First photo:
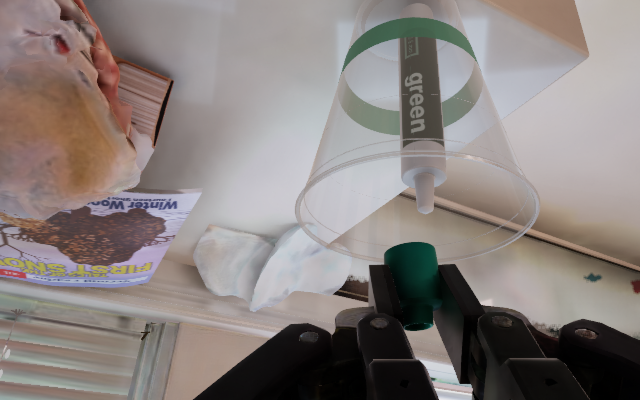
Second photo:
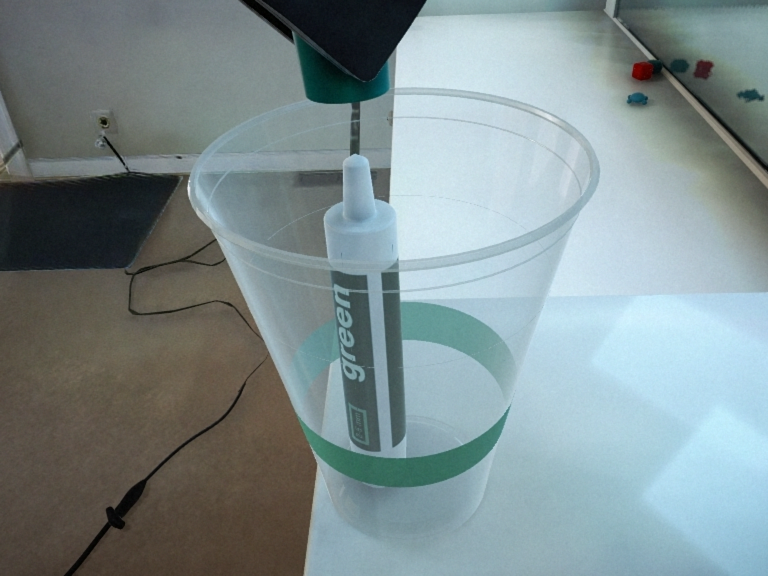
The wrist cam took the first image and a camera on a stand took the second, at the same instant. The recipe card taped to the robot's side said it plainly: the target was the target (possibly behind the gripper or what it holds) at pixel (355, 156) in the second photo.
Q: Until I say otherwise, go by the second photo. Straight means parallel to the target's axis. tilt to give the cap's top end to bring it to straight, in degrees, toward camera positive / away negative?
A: +3.0°
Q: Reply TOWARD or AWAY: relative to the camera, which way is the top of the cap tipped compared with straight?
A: AWAY
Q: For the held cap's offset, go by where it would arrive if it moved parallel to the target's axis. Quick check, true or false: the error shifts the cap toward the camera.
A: True
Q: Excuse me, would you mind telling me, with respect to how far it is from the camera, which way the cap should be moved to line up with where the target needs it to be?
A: Farther from the camera
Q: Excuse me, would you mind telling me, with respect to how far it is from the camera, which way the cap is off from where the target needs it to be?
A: Too near the camera
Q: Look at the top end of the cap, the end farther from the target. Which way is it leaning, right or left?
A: Left
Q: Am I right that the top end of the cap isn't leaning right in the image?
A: Yes
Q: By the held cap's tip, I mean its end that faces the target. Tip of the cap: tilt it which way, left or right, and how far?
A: 3.4° to the left
